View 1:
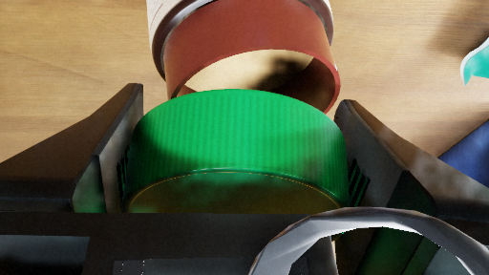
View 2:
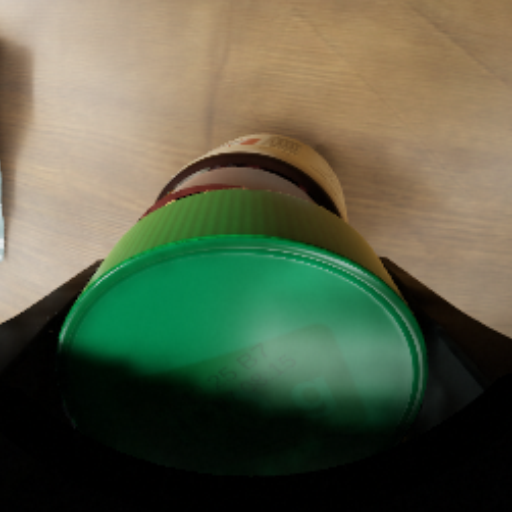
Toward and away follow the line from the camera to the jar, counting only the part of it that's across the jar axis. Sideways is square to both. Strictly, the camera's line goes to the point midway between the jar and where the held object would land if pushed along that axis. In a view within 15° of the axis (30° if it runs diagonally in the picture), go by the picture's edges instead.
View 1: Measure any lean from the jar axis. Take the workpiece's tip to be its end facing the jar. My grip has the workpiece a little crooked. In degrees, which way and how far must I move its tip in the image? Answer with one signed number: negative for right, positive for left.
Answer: 10°
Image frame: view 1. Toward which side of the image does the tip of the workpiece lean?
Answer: Right
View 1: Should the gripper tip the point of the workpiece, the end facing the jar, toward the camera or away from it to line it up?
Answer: Toward the camera
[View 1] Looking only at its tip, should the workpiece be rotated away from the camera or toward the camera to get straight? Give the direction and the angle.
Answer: Toward the camera, 3°
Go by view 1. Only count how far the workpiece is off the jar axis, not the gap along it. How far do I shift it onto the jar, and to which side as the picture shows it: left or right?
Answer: 9 mm to the right
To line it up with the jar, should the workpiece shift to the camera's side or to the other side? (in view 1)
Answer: the other side
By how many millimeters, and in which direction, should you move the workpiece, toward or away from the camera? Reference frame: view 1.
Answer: 2 mm away from the camera
